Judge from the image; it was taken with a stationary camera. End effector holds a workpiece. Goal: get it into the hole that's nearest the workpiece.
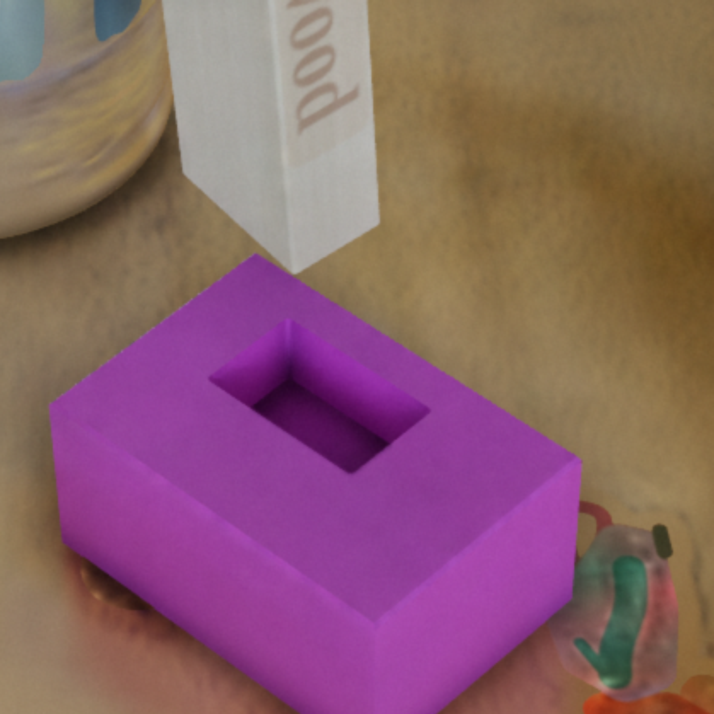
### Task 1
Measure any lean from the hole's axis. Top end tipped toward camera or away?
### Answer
toward
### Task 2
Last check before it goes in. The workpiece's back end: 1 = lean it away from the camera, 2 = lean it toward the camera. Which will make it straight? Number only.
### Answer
1
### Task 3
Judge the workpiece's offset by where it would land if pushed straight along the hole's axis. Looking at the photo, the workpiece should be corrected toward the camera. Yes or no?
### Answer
Yes
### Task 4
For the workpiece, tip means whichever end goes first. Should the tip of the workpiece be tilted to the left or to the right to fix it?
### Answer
The tip should be tilted to the left.
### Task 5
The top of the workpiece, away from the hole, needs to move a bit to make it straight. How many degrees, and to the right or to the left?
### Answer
3° to the right
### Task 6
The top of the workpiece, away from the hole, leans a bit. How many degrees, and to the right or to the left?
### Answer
3° to the left
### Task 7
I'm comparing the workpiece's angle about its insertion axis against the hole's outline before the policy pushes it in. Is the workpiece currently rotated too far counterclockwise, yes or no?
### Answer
No.
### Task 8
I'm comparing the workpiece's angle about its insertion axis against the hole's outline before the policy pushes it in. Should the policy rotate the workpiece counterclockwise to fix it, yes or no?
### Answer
Yes.
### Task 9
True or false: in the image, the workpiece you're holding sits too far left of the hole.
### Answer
True
